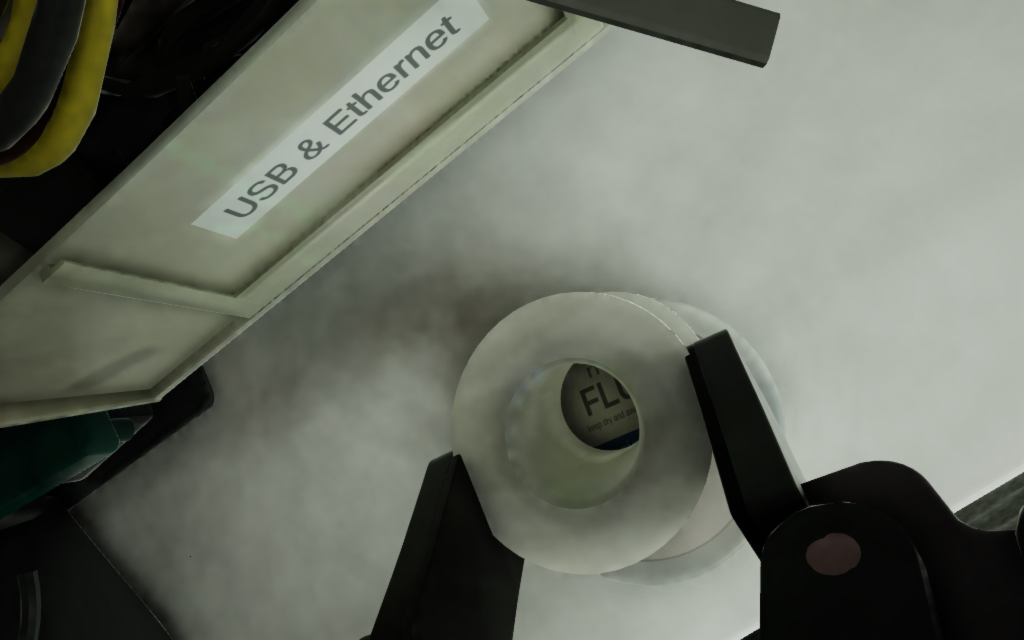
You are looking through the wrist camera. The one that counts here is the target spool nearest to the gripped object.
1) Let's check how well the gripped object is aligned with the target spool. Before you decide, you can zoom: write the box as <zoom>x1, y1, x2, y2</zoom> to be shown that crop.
<zoom>280, 10, 910, 640</zoom>
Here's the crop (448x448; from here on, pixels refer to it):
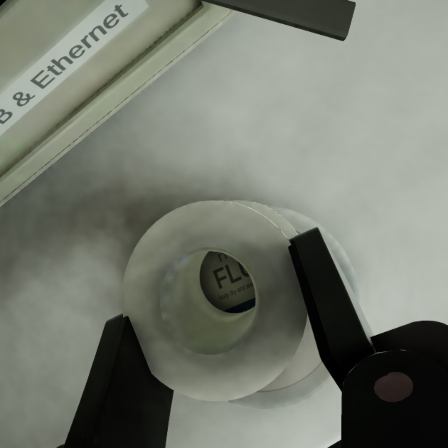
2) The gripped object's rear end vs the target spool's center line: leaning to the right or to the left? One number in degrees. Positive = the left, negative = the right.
1
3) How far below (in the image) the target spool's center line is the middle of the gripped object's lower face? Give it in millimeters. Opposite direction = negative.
-8.3
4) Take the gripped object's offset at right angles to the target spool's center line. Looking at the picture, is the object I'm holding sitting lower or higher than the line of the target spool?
higher
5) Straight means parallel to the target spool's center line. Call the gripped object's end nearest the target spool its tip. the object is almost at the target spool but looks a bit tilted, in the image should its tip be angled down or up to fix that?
its tip should be angled down.
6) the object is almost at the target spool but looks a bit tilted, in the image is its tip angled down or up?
its tip is angled up.
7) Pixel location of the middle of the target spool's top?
(255, 304)
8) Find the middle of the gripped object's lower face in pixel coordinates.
(233, 276)
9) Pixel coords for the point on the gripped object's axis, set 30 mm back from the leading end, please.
(206, 294)
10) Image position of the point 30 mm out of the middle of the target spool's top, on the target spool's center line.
(236, 316)
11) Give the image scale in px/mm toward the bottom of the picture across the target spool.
3.5
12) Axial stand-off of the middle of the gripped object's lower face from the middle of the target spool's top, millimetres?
Can't tell exactly from nearly end-on: probably 0 to 7 mm. A side view would help.
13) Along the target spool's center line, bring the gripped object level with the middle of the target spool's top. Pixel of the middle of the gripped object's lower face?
(236, 276)
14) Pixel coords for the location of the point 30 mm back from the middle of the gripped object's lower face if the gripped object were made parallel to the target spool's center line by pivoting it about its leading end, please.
(208, 279)
